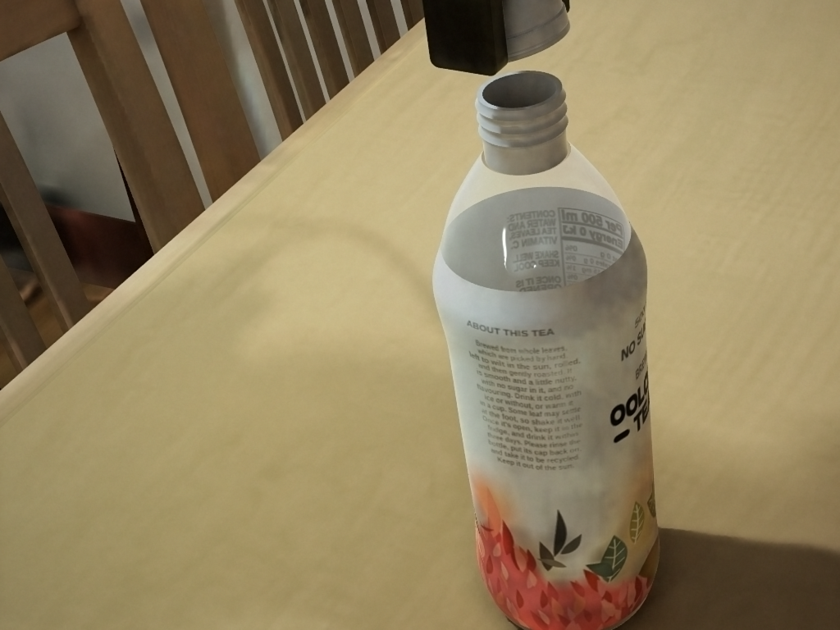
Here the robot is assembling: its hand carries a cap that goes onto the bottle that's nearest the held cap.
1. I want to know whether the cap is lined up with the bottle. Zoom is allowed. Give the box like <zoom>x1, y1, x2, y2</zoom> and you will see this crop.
<zoom>410, 0, 580, 170</zoom>
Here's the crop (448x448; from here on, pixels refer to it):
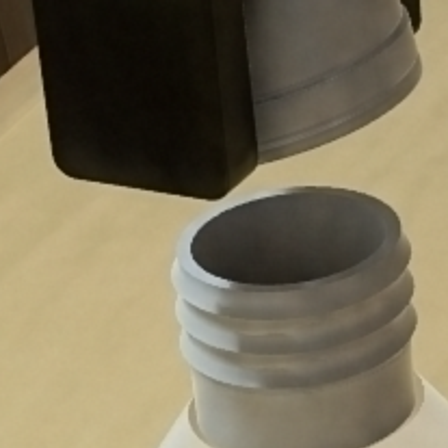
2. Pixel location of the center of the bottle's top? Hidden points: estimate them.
[288, 237]
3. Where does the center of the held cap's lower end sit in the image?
[275, 111]
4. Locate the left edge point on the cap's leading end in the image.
[129, 153]
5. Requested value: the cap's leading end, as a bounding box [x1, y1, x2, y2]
[130, 48, 423, 176]
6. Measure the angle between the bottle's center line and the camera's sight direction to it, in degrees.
63°
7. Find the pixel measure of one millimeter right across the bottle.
9.1
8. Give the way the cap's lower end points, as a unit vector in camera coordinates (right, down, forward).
[0.29, 0.84, 0.46]
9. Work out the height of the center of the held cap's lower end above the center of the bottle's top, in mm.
15.2 mm
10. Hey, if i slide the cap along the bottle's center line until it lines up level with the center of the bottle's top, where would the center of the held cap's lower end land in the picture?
[288, 238]
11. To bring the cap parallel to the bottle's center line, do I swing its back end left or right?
right
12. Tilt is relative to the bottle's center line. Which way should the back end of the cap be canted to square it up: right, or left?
It should be canted right.
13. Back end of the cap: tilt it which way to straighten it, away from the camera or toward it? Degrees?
Toward the camera, 6°
